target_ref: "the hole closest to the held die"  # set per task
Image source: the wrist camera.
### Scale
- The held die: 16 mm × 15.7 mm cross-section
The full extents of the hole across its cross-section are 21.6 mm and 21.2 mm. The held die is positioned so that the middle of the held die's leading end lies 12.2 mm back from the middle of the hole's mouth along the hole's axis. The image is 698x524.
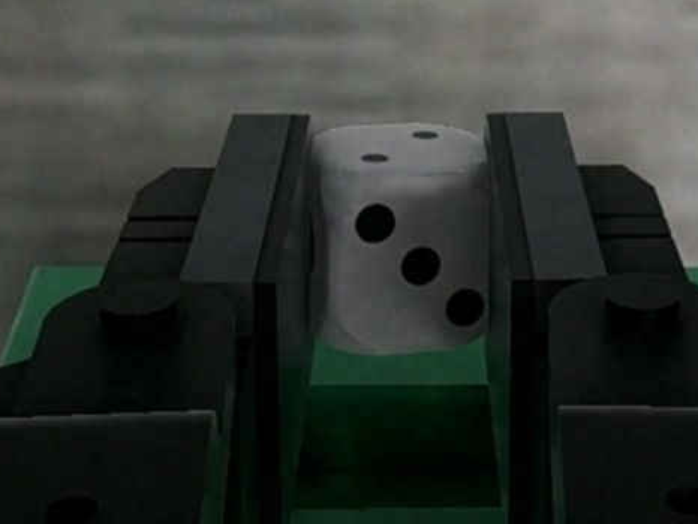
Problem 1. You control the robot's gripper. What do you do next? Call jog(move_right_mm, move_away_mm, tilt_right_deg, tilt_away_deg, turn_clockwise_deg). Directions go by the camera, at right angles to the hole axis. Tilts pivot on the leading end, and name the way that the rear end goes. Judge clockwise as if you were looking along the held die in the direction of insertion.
jog(0.4, 0.6, 0, -4, 12)
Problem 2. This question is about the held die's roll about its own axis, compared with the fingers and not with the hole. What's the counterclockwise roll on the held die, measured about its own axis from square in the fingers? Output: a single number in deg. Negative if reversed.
14
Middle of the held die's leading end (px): (395,321)
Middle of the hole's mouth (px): (396,442)
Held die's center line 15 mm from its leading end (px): (400,157)
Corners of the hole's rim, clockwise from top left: (279,385), (505,384), (527,506), (271,509)
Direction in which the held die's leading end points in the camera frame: [-0.04, 0.98, 0.18]
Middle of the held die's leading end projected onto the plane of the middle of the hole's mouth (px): (392,445)
